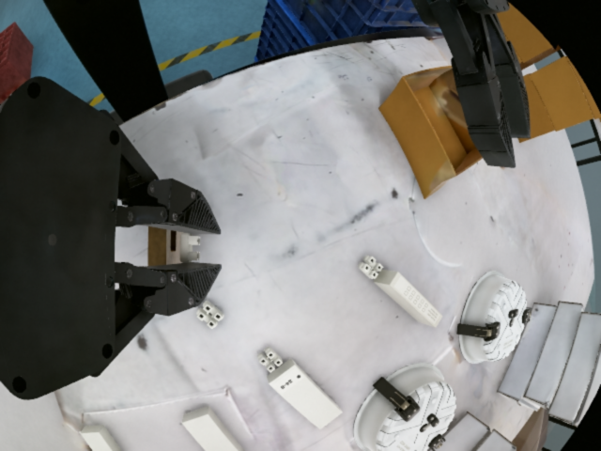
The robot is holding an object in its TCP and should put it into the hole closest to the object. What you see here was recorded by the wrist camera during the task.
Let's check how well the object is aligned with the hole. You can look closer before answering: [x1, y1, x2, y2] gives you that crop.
[120, 200, 230, 310]
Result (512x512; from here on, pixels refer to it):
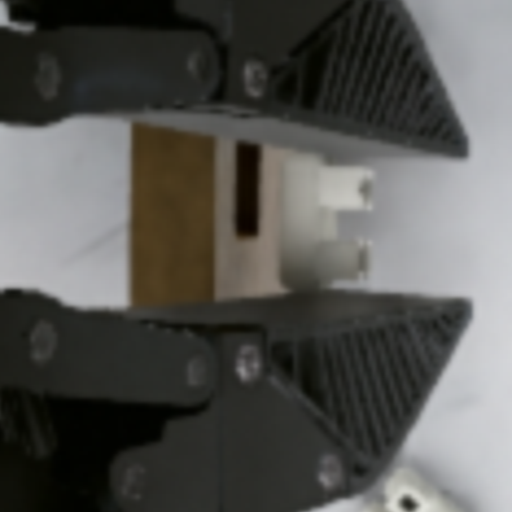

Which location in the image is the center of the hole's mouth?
x=248, y=164

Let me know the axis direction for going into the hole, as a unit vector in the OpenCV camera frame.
[-0.97, -0.02, -0.26]

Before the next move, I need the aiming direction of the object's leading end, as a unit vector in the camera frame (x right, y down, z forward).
[-0.97, -0.03, -0.25]

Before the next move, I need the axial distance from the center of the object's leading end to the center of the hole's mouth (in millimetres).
7.6 mm

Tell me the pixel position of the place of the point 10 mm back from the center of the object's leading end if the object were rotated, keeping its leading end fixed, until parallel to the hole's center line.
x=343, y=223

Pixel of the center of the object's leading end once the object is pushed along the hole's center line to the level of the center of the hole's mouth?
x=243, y=220

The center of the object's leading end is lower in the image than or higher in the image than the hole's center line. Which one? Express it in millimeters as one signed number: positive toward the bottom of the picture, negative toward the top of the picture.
9.5

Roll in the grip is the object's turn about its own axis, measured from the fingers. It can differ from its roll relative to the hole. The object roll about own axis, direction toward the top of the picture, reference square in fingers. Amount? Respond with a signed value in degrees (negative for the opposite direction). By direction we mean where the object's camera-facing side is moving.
0

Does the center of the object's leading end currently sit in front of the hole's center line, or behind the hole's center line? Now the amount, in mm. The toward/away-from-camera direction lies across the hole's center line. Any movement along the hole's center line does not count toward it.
Can't tell exactly from this view: somewhere between 12.0 mm in front and 3.0 mm behind. A closer look or another angle would help.

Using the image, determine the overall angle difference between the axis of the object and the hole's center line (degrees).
1°
